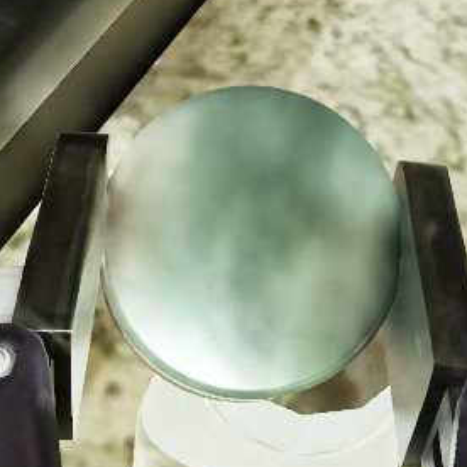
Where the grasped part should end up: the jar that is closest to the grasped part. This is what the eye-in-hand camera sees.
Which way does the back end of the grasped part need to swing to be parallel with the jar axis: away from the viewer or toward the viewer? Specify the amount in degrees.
Away, 24°
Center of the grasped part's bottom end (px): (242, 249)
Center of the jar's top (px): (309, 309)
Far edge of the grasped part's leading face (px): (276, 114)
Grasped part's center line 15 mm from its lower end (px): (249, 234)
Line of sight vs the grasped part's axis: 9°
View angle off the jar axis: 30°
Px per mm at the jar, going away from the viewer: 5.3
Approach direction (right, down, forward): [-0.07, 0.68, 0.73]
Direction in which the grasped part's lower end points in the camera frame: [-0.05, 0.33, 0.94]
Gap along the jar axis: 16.8 mm
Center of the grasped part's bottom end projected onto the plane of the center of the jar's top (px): (234, 303)
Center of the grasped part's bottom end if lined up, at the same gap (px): (323, 256)
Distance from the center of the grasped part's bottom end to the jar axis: 12.6 mm
